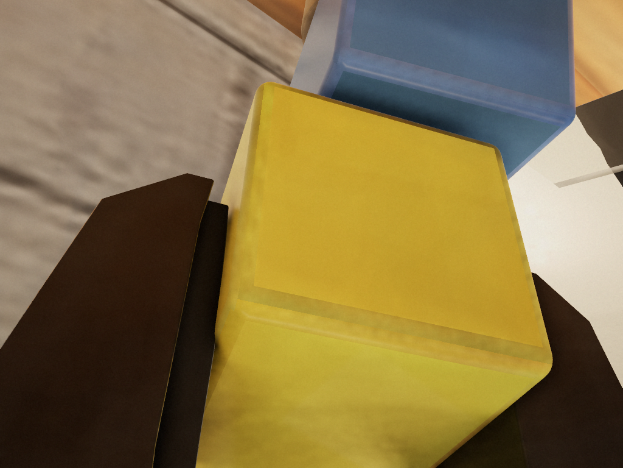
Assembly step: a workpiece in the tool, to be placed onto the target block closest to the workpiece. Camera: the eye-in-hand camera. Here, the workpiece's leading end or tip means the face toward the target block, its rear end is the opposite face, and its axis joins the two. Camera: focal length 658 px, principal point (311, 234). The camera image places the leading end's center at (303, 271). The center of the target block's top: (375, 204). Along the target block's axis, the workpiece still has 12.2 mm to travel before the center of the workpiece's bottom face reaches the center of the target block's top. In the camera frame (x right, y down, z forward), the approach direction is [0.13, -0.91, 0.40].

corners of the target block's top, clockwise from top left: (336, 57), (584, 123), (396, 283), (250, 252)
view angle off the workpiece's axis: 52°
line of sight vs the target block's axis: 63°
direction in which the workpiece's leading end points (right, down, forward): [0.03, -0.75, 0.66]
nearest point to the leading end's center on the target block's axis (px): (367, 282)
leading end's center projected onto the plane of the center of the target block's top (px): (314, 193)

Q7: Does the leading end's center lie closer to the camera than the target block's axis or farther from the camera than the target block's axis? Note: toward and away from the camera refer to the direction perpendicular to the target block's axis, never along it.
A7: closer

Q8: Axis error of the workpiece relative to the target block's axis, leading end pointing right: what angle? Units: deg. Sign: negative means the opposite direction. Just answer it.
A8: -6

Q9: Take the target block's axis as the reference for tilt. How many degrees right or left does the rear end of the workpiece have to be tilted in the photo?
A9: 6° left.

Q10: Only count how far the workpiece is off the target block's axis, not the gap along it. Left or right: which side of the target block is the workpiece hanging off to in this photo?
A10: left

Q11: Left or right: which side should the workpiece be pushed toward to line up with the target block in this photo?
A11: right

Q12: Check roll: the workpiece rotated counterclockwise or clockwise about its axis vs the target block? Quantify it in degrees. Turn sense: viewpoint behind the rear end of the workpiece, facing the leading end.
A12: clockwise, 3°

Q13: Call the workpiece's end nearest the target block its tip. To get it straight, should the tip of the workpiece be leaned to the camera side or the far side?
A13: Lean it 18° to the camera side.

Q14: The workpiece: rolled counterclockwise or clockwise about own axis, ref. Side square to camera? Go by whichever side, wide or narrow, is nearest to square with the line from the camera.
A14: clockwise
